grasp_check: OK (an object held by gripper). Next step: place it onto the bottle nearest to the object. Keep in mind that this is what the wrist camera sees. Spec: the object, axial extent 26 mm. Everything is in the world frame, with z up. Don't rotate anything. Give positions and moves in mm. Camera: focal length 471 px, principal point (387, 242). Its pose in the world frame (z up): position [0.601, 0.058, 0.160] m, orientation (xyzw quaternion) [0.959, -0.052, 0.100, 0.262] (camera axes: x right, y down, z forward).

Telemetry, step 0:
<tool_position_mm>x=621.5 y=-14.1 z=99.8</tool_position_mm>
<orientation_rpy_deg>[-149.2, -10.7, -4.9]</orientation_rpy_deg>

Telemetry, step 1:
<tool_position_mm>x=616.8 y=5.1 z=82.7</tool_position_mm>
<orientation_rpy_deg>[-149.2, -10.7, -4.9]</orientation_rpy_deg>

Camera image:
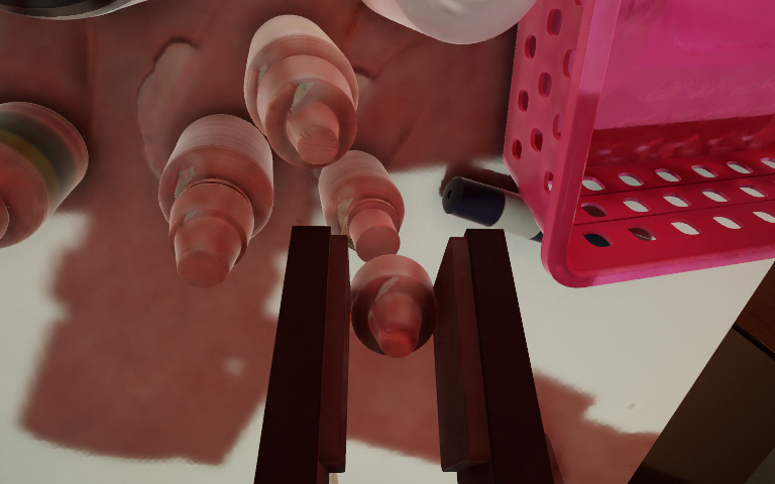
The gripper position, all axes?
x=616.8 y=5.1 z=82.7

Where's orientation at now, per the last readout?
[-149.2, -10.7, -4.9]

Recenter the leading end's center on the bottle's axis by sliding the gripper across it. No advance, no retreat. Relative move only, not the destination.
x=2.7 y=-4.2 z=0.0
